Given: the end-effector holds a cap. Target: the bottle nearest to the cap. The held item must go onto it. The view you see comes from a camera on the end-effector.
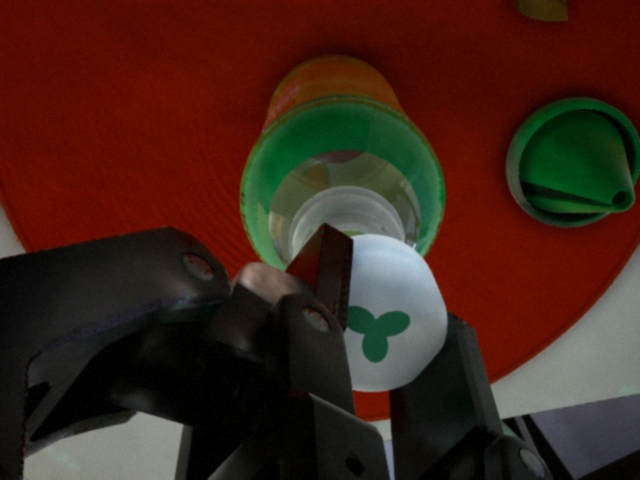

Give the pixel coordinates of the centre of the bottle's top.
[349, 269]
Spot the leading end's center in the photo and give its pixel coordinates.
[368, 297]
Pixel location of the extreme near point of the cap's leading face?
[359, 233]
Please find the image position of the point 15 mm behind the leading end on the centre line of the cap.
[373, 326]
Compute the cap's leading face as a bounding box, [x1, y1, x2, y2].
[300, 232, 435, 357]
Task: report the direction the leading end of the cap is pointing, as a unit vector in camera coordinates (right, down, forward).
[-0.01, -0.33, 0.95]
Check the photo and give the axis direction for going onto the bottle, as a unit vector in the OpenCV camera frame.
[0.00, -0.36, 0.93]
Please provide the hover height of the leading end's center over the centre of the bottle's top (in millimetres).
21.6 mm
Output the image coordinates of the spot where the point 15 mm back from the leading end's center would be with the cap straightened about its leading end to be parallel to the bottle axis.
[373, 329]
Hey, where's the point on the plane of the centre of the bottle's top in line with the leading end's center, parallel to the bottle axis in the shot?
[362, 260]
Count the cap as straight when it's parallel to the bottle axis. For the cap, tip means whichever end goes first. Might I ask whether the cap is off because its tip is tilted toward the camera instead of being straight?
No
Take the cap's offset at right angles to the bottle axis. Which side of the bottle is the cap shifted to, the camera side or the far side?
The camera side, 2.1 mm.
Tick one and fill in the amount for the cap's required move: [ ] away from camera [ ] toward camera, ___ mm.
Away from camera, 2.1 mm
